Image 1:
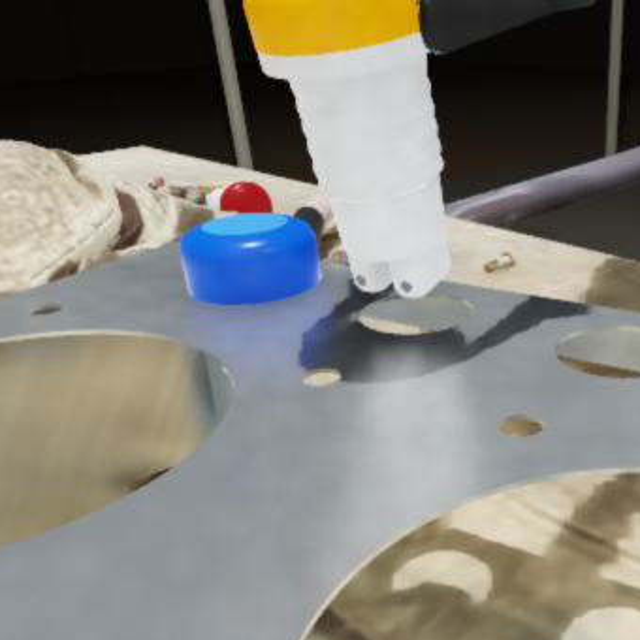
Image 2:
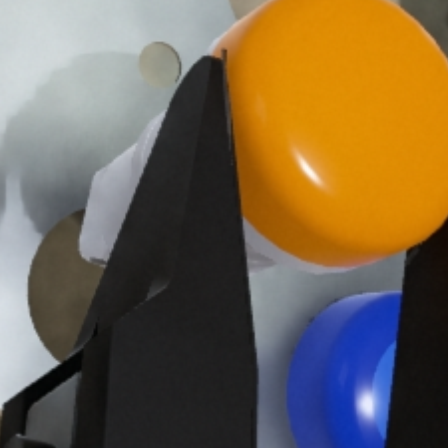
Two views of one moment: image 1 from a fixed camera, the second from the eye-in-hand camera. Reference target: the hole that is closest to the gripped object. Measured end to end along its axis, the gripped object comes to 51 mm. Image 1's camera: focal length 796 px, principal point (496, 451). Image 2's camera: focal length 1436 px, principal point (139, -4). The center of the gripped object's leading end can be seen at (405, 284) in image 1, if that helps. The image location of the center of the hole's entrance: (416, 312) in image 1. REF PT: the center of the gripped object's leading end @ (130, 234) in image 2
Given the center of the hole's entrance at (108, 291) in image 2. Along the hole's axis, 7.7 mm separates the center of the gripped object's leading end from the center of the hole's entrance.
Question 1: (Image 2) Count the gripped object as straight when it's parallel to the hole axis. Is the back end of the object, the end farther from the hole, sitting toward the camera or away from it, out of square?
Away from it
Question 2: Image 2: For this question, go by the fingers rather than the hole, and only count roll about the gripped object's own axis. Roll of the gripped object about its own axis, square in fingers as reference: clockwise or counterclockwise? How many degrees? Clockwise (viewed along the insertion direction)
Clockwise, 2°
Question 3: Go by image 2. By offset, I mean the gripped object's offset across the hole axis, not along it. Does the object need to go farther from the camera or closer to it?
Closer to the camera, by 1 mm.
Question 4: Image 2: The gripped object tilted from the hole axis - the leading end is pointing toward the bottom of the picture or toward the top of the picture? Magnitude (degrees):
Down, 9°
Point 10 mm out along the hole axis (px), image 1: (412, 259)
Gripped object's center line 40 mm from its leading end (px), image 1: (350, 35)
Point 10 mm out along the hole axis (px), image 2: (141, 287)
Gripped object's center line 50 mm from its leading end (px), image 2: (376, 101)
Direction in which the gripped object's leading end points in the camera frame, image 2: [-0.47, 0.38, 0.80]
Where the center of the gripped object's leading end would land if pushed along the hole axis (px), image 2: (105, 239)
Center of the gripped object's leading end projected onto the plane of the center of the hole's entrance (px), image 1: (408, 324)
